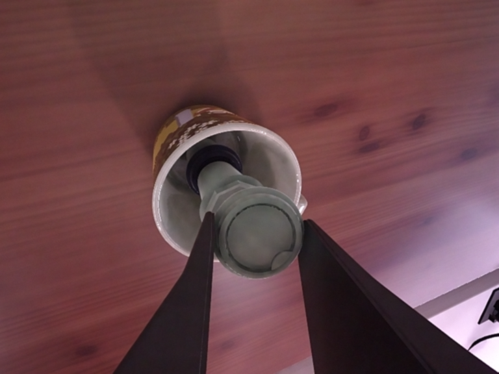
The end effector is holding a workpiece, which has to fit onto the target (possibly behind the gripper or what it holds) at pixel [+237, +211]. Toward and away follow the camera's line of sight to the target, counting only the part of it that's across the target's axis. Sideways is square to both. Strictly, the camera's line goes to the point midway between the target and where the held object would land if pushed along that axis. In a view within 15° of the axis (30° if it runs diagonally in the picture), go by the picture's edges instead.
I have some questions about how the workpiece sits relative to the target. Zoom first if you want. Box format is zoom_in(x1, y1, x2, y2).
zoom_in(160, 140, 340, 320)
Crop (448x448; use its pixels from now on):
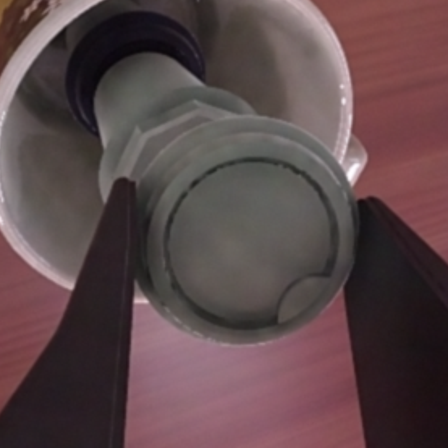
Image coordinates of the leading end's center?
[243, 230]
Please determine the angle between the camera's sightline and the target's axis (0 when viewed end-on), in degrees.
37
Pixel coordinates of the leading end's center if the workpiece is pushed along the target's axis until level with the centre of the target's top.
[185, 141]
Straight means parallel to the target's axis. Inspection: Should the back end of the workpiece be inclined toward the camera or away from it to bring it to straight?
The back end should be inclined 22° away from the camera.
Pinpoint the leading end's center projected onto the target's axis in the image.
[252, 271]
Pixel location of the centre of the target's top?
[194, 178]
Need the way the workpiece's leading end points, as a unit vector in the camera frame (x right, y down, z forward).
[-0.15, -0.15, 0.98]
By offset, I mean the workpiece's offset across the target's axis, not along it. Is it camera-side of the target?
Yes.
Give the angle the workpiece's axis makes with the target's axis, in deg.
22
